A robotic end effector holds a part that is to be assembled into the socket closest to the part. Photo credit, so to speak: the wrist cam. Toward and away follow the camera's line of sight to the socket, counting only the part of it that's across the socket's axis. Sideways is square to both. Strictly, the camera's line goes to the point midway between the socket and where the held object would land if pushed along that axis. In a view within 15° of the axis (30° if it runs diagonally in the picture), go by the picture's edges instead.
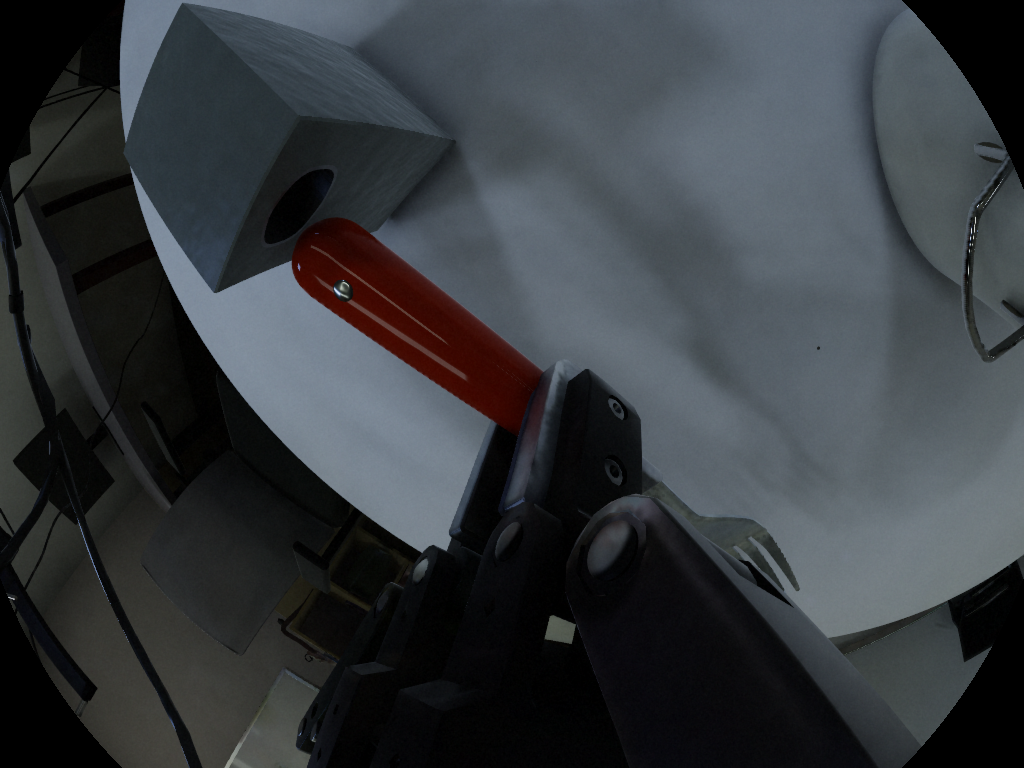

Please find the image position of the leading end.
(302, 238)

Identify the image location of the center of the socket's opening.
(298, 207)

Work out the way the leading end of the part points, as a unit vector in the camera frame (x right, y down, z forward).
[-0.78, -0.57, -0.26]

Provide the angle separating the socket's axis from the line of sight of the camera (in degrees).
63 deg

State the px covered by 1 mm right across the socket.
5.0

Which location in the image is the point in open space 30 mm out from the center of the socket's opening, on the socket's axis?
(392, 311)

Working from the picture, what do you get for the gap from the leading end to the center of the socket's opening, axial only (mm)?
3.1 mm

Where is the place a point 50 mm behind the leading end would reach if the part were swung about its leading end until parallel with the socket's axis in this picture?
(457, 403)

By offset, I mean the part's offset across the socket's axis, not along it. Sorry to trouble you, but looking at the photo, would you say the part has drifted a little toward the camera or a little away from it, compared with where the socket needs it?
away

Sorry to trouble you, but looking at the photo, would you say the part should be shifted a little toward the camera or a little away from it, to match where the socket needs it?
toward

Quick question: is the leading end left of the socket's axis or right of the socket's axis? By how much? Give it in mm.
left, 3.5 mm

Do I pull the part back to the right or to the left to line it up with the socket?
right

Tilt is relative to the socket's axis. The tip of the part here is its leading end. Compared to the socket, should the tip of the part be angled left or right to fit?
Right.

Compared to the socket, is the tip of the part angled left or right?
Left.
